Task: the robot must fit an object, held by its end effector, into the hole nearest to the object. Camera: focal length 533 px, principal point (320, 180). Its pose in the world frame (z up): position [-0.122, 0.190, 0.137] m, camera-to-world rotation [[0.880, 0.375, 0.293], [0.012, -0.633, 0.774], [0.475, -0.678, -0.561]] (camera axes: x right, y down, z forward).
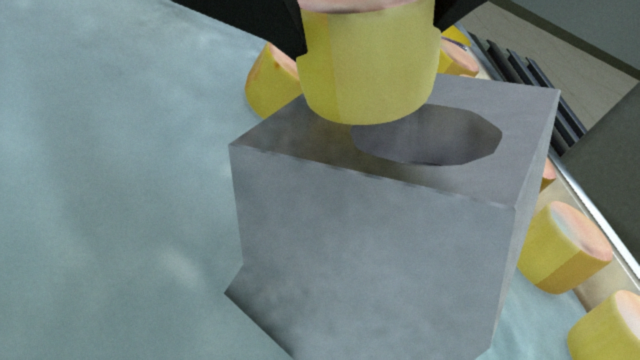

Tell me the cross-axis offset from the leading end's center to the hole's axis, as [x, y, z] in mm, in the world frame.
[11.1, -14.0, 8.9]
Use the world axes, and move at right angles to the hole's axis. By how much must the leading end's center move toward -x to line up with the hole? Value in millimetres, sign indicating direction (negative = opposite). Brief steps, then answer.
Move to the right ≈ 15.7 mm, along [0.85, -0.12, 0.51]
Move away from the viewer ≈ -12.3 mm, along [0.18, 0.98, -0.07]
x: 15.7 × 0.85 + -12.3 × 0.18 = 11.1 mm
=> -11.1
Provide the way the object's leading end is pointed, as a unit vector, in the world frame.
[0.57, -0.03, -0.82]
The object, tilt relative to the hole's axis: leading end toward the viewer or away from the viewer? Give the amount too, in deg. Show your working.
If it were straight, the object would be seen about 68° from end-on
It's seen about 61° from end-on
Its back end leans 68 - 61 = 7° toward the viewer, so its leading end points away from the viewer
=> Away, 7°
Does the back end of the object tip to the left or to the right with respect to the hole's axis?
Left
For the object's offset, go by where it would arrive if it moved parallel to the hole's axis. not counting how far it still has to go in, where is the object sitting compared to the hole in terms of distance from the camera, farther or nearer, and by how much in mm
farther, 12.3 mm
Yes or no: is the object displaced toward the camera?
No
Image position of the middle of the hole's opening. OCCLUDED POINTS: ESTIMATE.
(424, 131)
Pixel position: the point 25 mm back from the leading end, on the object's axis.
(363, 13)
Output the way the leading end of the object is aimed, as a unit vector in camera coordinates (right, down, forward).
[0.11, 0.79, 0.60]
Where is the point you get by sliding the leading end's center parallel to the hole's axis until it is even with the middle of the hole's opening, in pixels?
(368, 111)
